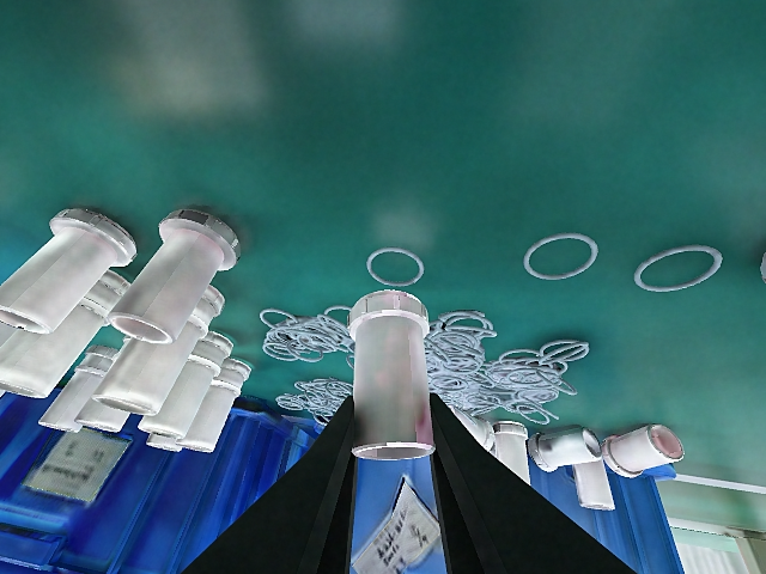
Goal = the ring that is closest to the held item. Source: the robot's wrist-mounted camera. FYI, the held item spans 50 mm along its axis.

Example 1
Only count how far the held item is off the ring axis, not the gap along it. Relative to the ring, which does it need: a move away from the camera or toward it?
toward
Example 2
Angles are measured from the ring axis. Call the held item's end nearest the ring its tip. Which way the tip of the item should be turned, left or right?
It should be turned to the right.
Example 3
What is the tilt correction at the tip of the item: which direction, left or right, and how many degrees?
Right, 9°
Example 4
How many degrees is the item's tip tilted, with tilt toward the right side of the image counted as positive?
-9°
